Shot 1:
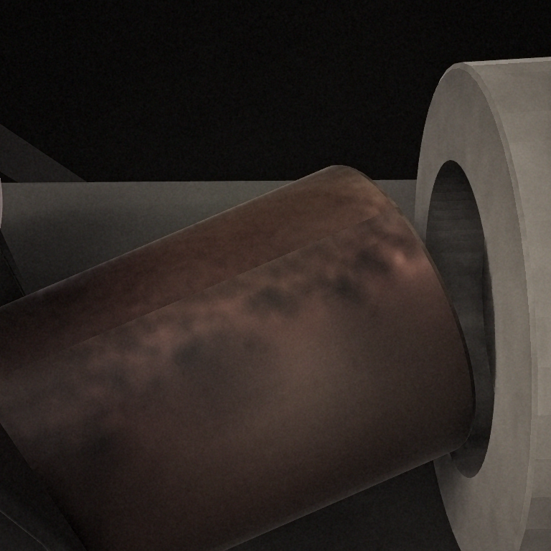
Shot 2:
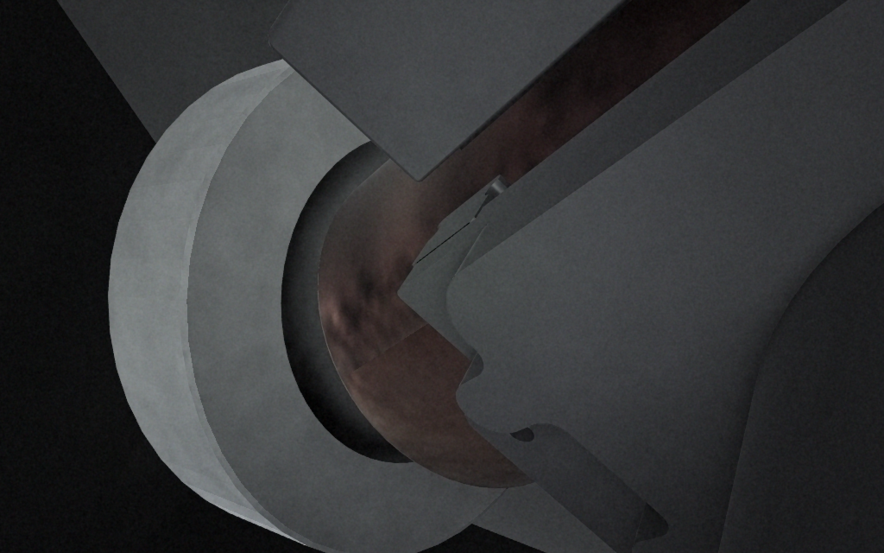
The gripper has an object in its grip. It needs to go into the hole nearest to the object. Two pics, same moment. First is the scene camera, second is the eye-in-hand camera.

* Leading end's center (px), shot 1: [384, 307]
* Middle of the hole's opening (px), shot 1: [452, 316]
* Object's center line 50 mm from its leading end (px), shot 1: [211, 381]
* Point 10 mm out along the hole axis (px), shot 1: [413, 318]
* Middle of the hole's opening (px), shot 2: [420, 298]
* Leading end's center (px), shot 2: [473, 315]
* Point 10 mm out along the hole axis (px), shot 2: [448, 299]
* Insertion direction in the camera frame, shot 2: [-0.69, -0.02, 0.72]
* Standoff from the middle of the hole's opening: 17.5 mm
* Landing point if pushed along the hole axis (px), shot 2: [423, 312]
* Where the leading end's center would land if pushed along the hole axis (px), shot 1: [449, 304]
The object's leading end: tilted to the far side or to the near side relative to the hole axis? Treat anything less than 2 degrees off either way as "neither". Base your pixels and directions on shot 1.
Far side
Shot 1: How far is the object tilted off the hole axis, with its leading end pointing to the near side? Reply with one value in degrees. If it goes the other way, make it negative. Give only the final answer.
-15
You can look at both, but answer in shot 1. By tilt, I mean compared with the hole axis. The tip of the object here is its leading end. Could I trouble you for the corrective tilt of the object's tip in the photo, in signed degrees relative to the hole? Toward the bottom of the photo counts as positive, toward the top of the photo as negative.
+20°
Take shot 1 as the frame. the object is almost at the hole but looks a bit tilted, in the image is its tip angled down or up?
its tip is angled up.
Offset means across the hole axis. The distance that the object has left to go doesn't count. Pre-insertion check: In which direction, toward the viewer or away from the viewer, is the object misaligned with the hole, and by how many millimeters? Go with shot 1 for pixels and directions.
Away from the viewer, 1.9 mm
